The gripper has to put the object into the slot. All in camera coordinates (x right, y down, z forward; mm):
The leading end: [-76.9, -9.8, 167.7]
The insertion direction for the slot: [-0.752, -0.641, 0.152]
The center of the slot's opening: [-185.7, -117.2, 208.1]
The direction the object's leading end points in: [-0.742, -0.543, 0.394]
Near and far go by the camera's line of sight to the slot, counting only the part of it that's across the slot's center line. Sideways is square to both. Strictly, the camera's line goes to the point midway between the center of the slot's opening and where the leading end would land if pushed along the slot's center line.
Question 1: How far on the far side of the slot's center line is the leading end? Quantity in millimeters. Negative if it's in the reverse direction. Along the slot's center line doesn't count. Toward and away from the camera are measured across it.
-14
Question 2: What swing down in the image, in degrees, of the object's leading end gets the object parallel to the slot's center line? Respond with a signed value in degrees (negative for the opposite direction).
-0.7
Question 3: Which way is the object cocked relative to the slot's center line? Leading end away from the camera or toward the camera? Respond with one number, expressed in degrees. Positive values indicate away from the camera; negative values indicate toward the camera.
+15.0
